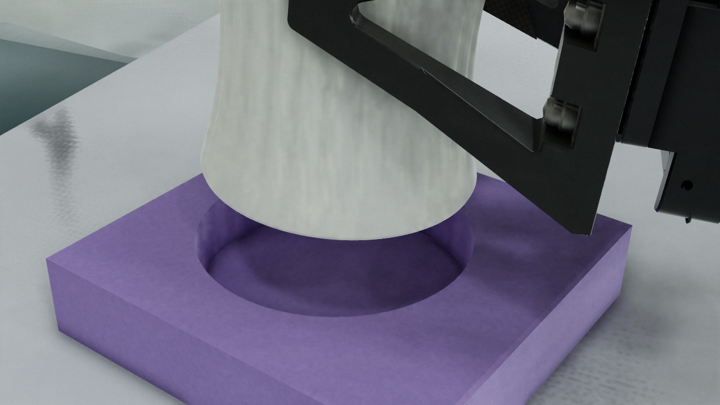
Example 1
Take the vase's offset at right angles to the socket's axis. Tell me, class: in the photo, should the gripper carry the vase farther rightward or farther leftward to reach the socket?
It should carry it farther leftward.
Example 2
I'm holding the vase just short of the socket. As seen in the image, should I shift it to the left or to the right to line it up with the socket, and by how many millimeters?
To the left, 1.1 mm
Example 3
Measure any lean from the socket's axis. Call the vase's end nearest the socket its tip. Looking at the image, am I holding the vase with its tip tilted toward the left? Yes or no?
Yes
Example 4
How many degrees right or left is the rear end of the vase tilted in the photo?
4° right.
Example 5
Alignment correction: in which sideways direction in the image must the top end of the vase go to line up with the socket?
Left
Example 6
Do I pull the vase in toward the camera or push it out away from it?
Pull it in toward the camera, 4.1 mm.
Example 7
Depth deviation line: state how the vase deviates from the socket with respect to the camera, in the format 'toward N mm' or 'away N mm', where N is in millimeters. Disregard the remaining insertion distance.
away 4.1 mm
